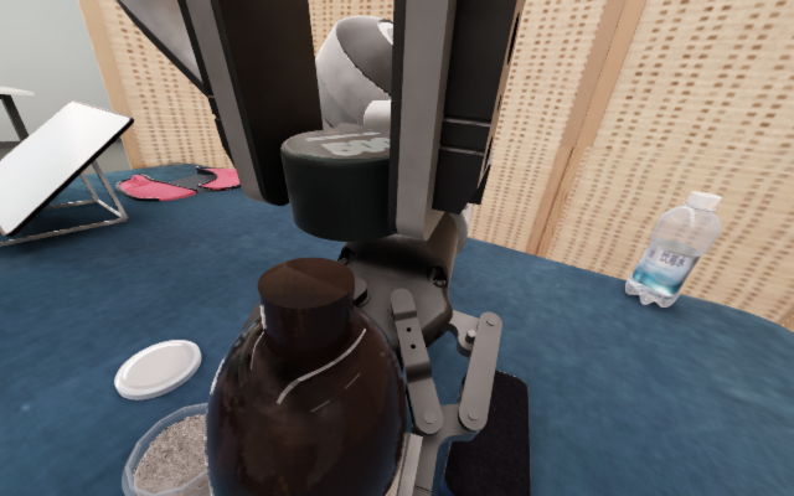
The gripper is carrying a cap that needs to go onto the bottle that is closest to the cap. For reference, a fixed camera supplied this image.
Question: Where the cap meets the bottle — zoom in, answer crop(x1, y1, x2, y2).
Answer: crop(170, 80, 460, 370)
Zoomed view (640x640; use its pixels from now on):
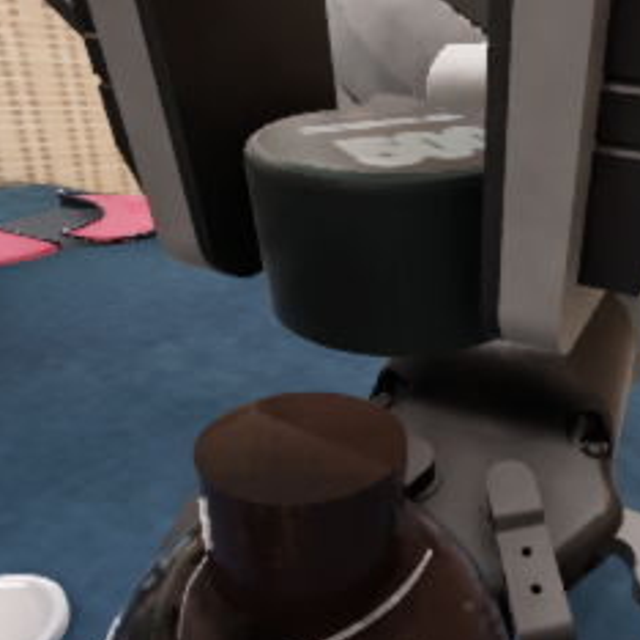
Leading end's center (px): [408, 288]
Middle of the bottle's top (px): [304, 439]
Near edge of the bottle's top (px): [297, 505]
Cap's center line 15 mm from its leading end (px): [401, 142]
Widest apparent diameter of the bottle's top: 215 px
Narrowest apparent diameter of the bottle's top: 113 px
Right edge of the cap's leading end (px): [536, 281]
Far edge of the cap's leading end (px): [398, 239]
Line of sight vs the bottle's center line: 57.0°
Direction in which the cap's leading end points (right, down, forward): [-0.04, 0.84, 0.54]
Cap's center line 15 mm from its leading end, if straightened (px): [412, 139]
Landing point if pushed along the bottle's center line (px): [404, 443]
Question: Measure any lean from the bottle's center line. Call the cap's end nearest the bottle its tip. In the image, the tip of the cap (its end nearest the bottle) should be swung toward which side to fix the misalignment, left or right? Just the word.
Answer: left
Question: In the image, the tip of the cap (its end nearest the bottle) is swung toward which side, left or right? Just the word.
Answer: right
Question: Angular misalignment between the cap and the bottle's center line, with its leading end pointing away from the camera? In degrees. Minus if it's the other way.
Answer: 5.5
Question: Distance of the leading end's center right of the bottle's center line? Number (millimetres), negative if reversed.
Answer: 12
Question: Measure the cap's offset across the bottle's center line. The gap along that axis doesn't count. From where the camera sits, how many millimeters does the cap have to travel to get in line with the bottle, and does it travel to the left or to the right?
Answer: 12 mm, to the left
